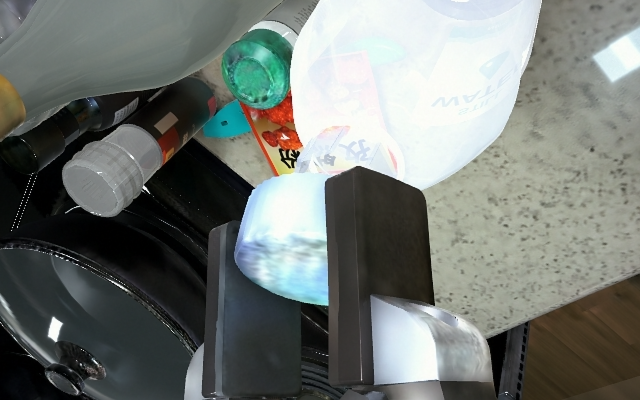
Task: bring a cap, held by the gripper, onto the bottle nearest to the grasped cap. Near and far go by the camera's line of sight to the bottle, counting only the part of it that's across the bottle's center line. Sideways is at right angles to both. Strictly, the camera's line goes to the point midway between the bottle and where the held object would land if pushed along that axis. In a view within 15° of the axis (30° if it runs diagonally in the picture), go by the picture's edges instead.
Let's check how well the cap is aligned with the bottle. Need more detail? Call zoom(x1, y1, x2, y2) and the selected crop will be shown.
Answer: zoom(150, 0, 530, 380)
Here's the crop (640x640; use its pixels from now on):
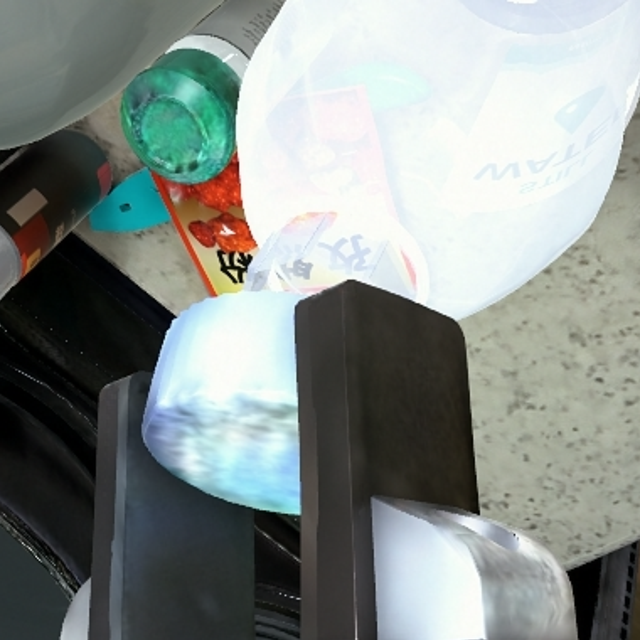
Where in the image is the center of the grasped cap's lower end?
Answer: (291, 364)
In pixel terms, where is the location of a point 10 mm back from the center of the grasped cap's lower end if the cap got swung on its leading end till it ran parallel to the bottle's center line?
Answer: (262, 416)
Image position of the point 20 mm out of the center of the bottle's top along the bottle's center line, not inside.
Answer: (269, 405)
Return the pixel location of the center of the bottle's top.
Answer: (315, 323)
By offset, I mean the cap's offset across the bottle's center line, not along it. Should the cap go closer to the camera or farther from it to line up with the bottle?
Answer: Farther
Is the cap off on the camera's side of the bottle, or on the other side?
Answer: the camera's side
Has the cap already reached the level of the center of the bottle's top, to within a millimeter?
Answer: no
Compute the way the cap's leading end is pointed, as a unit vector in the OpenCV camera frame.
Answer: [0.17, -0.82, 0.54]
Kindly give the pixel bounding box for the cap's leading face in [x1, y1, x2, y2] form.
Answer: [166, 288, 419, 427]
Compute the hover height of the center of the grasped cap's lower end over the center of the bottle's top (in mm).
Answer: 24.8 mm
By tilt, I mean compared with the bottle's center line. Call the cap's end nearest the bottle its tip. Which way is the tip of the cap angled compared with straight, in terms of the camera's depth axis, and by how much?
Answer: Toward the camera, 12.1°
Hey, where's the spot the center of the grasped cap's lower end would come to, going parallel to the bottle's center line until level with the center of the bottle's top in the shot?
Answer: (349, 260)
